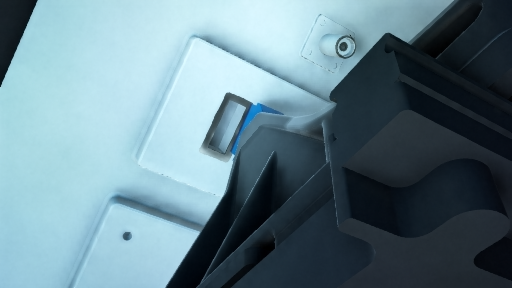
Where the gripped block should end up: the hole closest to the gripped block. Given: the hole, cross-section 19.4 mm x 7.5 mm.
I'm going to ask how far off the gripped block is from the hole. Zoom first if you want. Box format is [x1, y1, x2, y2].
[190, 70, 300, 180]
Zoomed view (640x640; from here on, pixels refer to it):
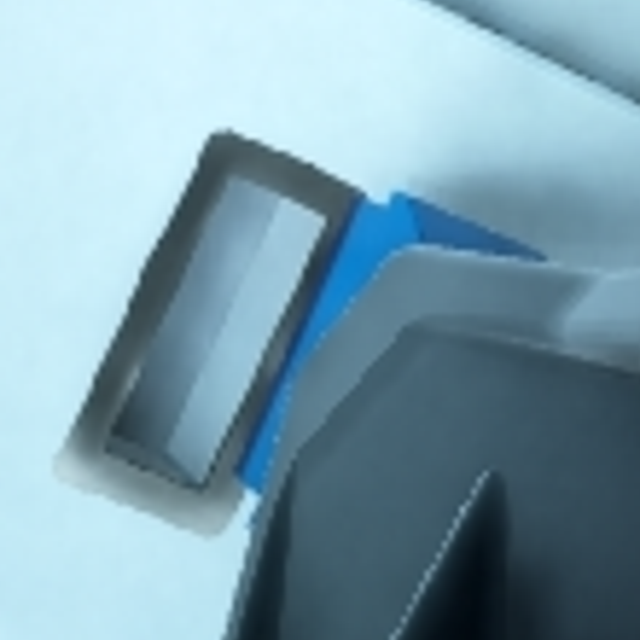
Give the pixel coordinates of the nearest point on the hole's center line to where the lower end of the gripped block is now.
[269, 375]
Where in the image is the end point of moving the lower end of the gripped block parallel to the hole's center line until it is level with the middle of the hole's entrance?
[283, 313]
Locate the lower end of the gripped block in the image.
[339, 352]
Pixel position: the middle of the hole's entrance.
[217, 335]
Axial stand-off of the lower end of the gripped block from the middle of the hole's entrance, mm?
12 mm
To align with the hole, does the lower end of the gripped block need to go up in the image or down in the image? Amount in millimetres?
1 mm down
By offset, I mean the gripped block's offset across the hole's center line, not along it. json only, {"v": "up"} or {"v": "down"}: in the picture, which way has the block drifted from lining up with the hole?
{"v": "up"}
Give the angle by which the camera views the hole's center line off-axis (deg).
19
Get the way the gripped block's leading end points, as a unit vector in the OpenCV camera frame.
[-0.30, -0.23, 0.93]
